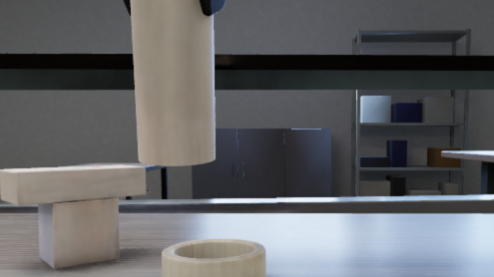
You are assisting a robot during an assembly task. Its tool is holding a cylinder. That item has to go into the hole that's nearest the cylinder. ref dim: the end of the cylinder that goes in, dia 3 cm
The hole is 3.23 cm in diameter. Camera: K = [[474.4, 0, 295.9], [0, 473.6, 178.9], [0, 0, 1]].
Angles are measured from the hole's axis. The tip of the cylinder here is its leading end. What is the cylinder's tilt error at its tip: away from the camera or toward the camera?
The tip is off by 8° away from the camera.
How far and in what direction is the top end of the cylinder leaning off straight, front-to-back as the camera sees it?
8° toward the camera
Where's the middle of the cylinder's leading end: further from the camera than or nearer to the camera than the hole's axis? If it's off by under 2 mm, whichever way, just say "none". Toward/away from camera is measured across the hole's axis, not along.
none
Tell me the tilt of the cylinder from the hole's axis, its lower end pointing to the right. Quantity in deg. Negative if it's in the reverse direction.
1
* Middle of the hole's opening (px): (214, 248)
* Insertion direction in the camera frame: [0.00, 1.00, 0.08]
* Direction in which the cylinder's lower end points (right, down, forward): [-0.02, 0.97, 0.22]
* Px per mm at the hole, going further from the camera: 0.5
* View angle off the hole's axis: 77°
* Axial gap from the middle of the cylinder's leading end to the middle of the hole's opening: 37 mm
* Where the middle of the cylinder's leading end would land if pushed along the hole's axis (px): (179, 250)
